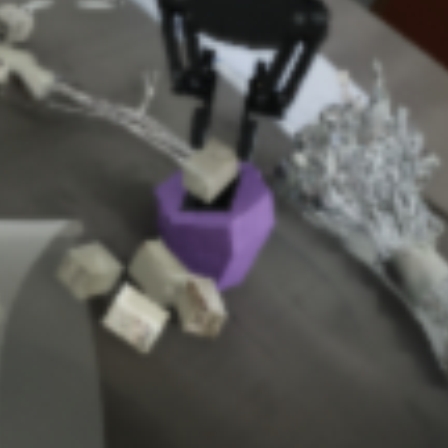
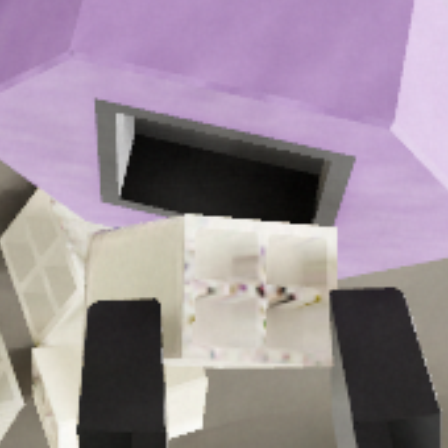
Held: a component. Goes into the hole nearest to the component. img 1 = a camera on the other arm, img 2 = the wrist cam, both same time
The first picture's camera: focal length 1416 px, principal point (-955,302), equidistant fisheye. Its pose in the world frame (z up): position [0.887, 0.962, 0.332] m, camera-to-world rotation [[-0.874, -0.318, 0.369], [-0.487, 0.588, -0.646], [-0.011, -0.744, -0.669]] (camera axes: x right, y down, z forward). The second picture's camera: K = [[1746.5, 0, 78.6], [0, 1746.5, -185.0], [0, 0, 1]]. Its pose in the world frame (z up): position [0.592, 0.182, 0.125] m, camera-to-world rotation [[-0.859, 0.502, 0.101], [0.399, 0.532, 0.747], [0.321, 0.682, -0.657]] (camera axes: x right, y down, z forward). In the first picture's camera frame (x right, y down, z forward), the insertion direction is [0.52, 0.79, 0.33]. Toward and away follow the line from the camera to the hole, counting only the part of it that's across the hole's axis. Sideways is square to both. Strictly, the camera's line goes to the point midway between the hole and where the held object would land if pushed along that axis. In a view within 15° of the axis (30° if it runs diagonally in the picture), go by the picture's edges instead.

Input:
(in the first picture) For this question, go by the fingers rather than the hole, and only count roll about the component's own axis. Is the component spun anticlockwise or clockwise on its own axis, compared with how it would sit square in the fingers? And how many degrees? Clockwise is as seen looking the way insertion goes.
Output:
25.9° clockwise

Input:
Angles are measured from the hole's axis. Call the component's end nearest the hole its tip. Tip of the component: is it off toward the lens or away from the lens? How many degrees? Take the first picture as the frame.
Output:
Away from the lens, 13.9°

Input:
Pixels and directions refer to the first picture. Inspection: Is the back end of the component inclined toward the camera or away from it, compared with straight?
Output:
The back end is inclined 13.9° toward the camera.

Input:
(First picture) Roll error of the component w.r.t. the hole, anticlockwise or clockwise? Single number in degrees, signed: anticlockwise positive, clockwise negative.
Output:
-27.0

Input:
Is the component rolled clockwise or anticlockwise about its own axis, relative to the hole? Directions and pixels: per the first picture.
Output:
clockwise

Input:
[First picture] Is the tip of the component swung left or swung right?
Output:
It's swung left.
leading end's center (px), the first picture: (210,180)
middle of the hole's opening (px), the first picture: (211,191)
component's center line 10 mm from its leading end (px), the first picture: (210,165)
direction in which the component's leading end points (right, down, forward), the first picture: [0.55, 0.63, 0.55]
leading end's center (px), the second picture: (207,229)
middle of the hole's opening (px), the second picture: (217,181)
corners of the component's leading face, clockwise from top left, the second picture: (86,231), (185,214), (337,227), (225,243)
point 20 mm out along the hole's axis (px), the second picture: (178,365)
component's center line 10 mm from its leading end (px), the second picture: (205,327)
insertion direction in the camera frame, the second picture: [0.24, -0.85, 0.48]
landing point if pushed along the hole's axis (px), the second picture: (217,179)
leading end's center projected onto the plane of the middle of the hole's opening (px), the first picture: (211,190)

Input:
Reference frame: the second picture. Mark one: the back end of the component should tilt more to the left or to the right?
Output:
left
